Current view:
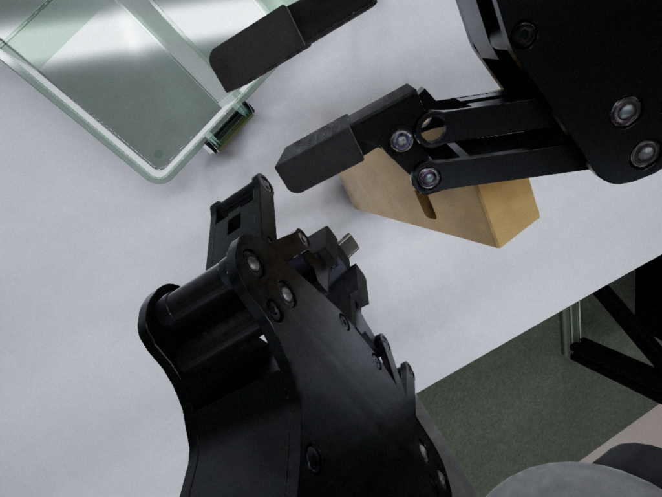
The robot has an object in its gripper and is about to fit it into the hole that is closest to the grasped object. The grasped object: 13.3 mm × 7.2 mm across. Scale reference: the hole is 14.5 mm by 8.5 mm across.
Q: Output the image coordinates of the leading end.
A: (354, 240)
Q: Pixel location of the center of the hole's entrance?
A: (425, 204)
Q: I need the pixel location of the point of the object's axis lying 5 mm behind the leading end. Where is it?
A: (344, 248)
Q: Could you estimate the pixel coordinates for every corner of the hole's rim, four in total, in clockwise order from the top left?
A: (413, 188), (425, 189), (438, 220), (425, 217)
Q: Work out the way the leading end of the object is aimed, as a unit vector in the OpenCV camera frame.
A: [0.72, -0.66, 0.21]
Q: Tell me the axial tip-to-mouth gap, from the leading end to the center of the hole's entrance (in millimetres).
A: 35
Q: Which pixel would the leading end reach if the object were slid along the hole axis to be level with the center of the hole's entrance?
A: (421, 193)
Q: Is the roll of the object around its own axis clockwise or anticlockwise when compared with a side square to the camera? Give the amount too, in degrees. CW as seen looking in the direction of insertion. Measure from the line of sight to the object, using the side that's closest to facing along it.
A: 28° clockwise
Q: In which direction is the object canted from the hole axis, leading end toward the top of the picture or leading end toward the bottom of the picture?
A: Up
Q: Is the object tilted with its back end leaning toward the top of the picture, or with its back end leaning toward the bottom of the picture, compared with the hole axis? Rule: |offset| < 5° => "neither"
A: Down
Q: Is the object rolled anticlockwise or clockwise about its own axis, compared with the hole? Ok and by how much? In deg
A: 1° clockwise
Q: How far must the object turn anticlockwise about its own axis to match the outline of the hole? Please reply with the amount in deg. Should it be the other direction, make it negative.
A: 1
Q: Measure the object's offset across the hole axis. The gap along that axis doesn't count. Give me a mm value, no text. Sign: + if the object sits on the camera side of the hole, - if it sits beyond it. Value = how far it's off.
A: 2
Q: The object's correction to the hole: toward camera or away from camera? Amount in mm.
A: Away from camera, 2 mm.
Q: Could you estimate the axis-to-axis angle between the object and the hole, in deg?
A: 8
